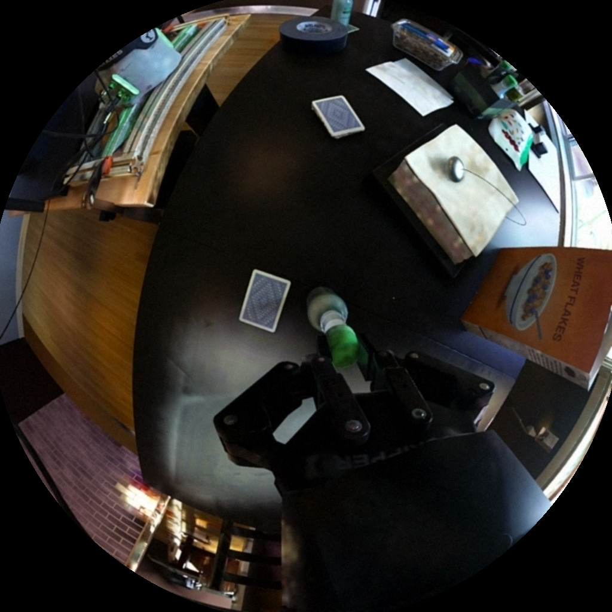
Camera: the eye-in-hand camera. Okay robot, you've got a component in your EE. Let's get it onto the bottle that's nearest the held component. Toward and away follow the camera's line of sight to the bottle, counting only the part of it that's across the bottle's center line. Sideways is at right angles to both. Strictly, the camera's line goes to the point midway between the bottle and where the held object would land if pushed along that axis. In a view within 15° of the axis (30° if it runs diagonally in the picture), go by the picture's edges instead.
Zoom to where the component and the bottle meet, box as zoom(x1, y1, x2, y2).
zoom(290, 280, 390, 380)
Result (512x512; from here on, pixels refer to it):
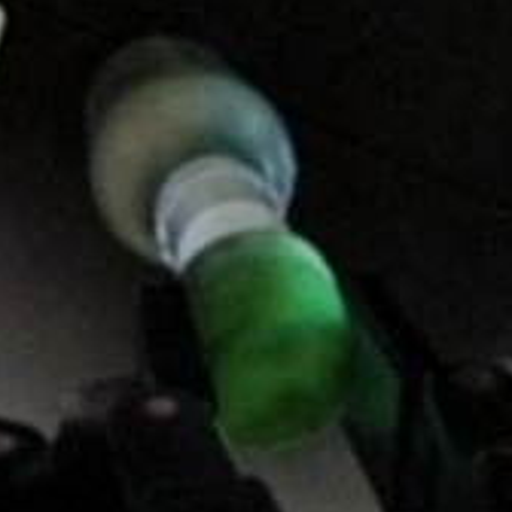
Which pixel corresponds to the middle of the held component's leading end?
(250,294)
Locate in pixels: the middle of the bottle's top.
(236,259)
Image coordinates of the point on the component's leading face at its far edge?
(279,349)
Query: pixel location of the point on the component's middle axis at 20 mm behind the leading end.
(274,376)
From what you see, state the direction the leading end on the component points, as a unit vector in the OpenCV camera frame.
[-0.05, -0.46, 0.89]
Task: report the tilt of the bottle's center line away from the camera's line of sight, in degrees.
19°
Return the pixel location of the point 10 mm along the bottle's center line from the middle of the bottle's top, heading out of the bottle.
(244,276)
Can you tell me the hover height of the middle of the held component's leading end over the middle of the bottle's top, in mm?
18.7 mm
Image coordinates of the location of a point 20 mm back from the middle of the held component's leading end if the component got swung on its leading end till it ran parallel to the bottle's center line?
(272,340)
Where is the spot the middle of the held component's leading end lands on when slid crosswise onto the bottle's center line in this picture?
(253,293)
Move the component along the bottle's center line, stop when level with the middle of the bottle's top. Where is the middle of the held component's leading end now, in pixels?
(234,260)
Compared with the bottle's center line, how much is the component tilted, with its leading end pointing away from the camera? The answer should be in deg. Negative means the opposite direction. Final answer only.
-16
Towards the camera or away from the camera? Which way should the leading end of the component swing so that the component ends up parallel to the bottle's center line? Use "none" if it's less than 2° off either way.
away
